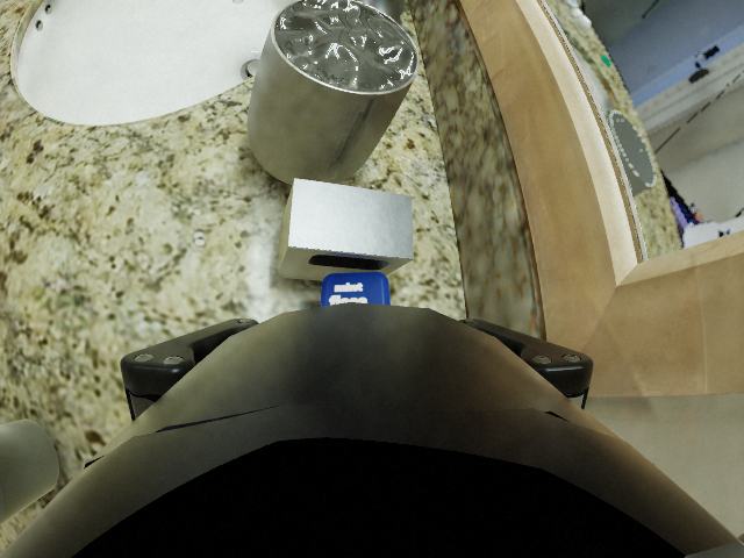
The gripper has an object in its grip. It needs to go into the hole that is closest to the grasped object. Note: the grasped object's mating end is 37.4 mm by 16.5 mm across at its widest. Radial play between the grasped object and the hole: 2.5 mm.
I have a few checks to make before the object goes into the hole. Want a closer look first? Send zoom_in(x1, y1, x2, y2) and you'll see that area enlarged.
zoom_in(240, 210, 420, 390)
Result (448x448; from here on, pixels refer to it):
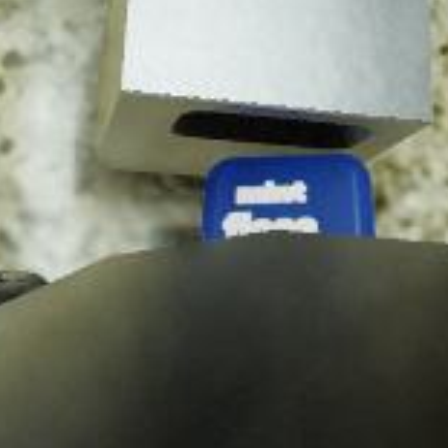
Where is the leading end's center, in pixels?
(289, 164)
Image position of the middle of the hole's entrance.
(271, 131)
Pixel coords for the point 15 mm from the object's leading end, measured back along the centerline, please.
(288, 227)
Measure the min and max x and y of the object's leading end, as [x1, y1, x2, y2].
[218, 148, 359, 180]
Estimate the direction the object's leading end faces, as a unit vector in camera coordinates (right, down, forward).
[0.00, -0.89, 0.45]
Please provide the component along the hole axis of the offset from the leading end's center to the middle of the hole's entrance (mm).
5.7 mm
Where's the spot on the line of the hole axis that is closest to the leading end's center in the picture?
(271, 157)
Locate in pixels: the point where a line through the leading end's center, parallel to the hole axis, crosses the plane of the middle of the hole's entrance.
(290, 139)
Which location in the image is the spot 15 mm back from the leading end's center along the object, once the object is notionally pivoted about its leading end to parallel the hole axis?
(288, 232)
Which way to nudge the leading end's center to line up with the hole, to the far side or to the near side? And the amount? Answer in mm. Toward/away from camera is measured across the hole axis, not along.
Hard to tell from this view: probably between 10.0 mm to the near side and 1.0 mm to the far side. A closer look or another angle would help.
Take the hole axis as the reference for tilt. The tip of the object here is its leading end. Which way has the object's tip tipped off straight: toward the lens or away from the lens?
Away from the lens, by 14°.
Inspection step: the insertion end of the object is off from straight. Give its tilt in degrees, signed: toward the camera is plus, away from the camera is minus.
-14°
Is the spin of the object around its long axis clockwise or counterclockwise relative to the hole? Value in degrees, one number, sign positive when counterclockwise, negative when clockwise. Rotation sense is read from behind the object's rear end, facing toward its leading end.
23
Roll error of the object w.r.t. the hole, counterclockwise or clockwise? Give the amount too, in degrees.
counterclockwise, 23 degrees
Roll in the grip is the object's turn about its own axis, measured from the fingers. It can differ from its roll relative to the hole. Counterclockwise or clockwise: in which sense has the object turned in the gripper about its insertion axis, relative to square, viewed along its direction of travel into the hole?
Counterclockwise
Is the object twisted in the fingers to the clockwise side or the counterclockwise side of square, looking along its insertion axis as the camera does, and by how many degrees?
the counterclockwise side, 7 degrees
